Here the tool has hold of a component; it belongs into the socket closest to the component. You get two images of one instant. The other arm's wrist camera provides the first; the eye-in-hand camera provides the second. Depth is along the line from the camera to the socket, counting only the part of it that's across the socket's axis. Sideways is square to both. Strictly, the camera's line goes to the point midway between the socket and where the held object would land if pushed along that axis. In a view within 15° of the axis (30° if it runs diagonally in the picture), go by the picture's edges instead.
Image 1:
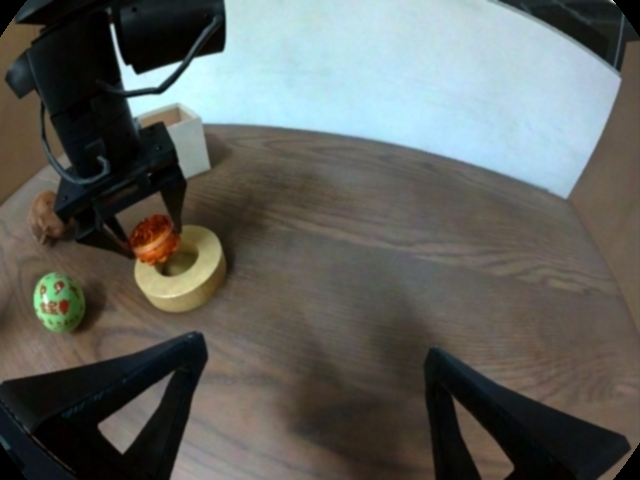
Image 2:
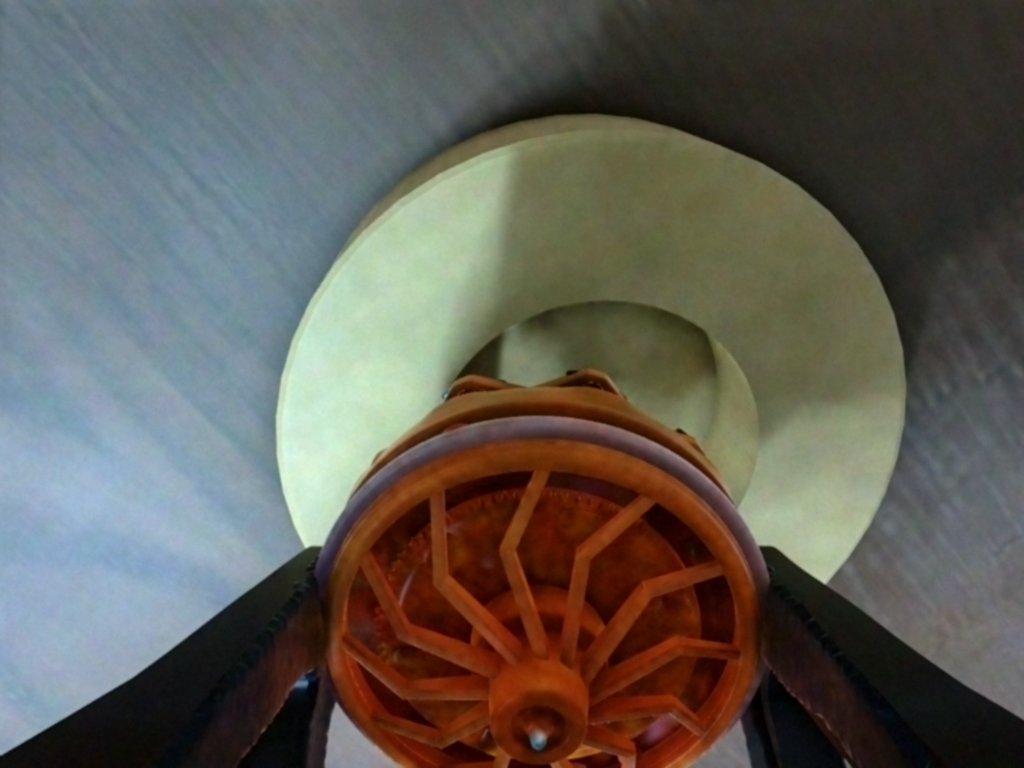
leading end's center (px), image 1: [160, 247]
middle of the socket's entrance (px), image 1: [175, 256]
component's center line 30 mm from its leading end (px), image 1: [146, 225]
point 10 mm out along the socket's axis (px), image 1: [172, 250]
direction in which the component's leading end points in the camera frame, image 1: [0.06, 0.71, 0.70]
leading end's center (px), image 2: [539, 532]
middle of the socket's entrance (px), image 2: [596, 458]
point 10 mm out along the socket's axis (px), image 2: [606, 490]
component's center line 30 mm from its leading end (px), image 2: [538, 687]
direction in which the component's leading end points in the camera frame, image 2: [0.04, -0.34, 0.94]
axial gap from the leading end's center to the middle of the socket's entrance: 20.2 mm
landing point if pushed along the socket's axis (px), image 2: [528, 461]
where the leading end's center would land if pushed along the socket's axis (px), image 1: [166, 261]
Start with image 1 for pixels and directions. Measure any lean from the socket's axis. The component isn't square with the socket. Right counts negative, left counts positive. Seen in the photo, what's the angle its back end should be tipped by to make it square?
-5.1°
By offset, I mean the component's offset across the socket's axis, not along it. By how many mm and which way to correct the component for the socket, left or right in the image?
11.0 mm right
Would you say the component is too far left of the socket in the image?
Yes
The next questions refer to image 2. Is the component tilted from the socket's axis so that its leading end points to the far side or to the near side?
far side
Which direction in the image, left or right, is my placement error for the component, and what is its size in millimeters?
Left, 10.8 mm
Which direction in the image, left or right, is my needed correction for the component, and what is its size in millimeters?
Right, 10.8 mm
